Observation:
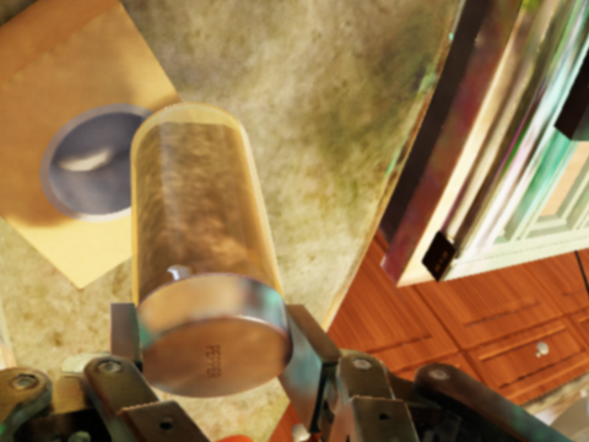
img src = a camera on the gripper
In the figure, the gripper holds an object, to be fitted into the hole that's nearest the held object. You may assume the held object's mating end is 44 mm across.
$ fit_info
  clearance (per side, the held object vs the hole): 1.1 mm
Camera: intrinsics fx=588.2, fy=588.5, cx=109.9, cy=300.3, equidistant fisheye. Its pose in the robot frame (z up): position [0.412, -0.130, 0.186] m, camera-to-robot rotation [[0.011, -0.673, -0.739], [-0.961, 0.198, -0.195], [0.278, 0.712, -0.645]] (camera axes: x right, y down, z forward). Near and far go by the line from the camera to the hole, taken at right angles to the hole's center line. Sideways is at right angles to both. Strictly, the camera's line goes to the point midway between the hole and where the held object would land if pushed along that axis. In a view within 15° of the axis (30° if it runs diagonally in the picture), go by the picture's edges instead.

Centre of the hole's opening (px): (109, 166)

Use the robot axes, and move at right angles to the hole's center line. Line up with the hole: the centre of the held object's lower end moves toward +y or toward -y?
+y

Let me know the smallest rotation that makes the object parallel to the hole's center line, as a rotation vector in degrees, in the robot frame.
[17, 6, 0]
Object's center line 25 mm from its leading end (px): (195, 193)
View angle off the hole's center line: 37.9°

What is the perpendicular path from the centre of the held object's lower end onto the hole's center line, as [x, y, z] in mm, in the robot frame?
[-7.9, 29.0, 0.0]
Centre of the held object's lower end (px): (189, 147)
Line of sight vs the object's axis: 38.8°

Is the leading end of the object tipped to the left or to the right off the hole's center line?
Right
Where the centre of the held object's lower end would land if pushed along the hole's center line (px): (183, 138)
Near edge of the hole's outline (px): (79, 123)
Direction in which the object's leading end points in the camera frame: [0.02, -0.80, 0.60]
